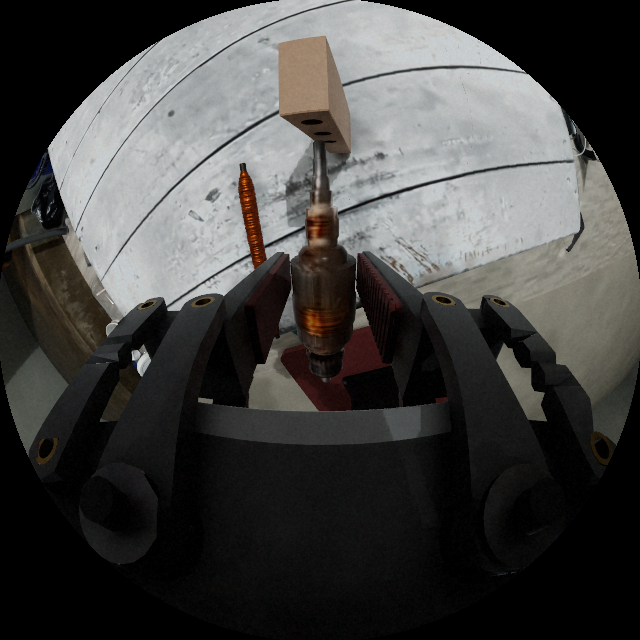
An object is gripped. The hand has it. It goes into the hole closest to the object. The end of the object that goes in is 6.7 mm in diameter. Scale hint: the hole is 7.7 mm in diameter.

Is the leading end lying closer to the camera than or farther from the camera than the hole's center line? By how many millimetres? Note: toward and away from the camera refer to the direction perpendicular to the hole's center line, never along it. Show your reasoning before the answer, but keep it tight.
Leading end at (319, 141), hole at (322, 133)
Gap along the axis ≈ 2.9 mm
Pushed straight in, it lands at (319, 135)
Its miss has a component of 1.9 px farther from the camera
Scale that way ≈ 0.46 px/mm
Offset = 1.9 / 0.46 = 4.1 mm
Final answer: farther, 4.1 mm

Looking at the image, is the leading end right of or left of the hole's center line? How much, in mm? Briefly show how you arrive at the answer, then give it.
Leading end at (319, 141), hole at (322, 133)
Gap along the axis ≈ 2.9 mm
Pushed straight in, it lands at (319, 135)
Its miss has a component of 3.7 px left
Scale that way ≈ 2.29 px/mm
Offset = 3.7 / 2.29 = 1.6 mm
Final answer: left, 1.6 mm

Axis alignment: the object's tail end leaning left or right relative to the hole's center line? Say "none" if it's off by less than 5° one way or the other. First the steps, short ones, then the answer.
Leading end at (319, 141)
50 mm back along its center line: (322, 241)
If it were straight, that would be at (321, 241)
The difference has a component of 0.7 px right
At about 2.03 px/mm, that's 0.7 / 2.03 = 0.3 mm
Its tail end leans asin(0.3 / 50) = 0° that way
Final answer: none

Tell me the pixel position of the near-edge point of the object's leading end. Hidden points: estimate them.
(319, 140)

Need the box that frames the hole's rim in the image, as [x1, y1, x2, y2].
[313, 131, 331, 135]

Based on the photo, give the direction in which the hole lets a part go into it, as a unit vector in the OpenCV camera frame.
[-0.03, -0.82, -0.57]

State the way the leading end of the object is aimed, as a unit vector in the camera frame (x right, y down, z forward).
[-0.03, -0.83, -0.56]
